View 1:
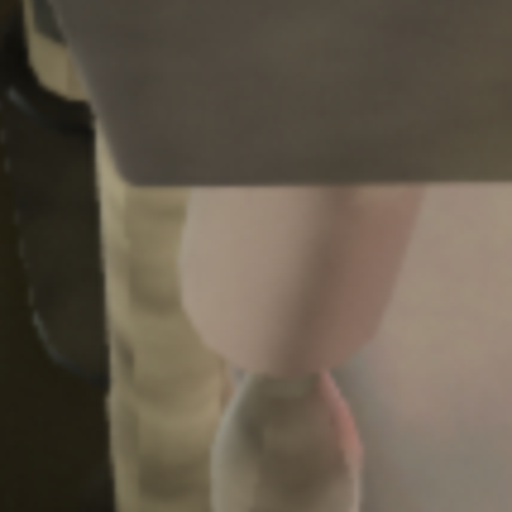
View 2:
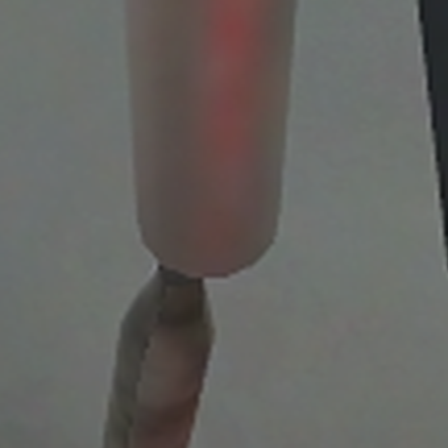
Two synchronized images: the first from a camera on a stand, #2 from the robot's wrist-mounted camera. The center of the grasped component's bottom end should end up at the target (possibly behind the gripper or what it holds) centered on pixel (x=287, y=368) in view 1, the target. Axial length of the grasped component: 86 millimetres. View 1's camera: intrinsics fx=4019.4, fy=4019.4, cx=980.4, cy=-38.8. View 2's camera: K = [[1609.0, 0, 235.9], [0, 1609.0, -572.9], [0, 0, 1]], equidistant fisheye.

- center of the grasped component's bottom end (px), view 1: (285, 277)
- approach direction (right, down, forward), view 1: [-0.15, 0.50, 0.85]
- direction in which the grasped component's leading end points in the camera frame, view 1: [-0.24, 0.41, 0.88]
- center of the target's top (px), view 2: (180, 268)
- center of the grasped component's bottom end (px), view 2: (208, 217)
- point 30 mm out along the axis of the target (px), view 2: (217, 73)
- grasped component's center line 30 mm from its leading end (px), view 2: (209, 23)
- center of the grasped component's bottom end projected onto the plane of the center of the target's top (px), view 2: (197, 269)
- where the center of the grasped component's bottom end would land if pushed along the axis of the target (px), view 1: (285, 344)

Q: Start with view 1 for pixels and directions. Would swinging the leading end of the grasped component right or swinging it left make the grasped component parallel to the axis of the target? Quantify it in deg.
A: right, 5 degrees

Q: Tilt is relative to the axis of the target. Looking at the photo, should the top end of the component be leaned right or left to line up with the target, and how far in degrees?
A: Left, 5°

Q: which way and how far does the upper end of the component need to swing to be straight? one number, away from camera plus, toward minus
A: +6°

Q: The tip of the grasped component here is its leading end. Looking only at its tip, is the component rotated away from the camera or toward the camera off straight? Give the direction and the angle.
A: Away from the camera, 6°

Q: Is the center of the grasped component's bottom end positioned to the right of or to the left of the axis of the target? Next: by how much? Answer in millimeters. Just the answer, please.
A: left, 0.1 mm

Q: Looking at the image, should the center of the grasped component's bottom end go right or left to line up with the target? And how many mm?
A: right, 0.1 mm

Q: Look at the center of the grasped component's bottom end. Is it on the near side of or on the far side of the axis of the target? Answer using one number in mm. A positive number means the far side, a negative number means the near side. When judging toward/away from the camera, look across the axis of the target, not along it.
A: 1.5

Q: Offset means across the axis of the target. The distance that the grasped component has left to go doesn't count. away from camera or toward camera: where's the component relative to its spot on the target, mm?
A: away from camera, 1.5 mm

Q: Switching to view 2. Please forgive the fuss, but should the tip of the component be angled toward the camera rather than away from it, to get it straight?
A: Yes
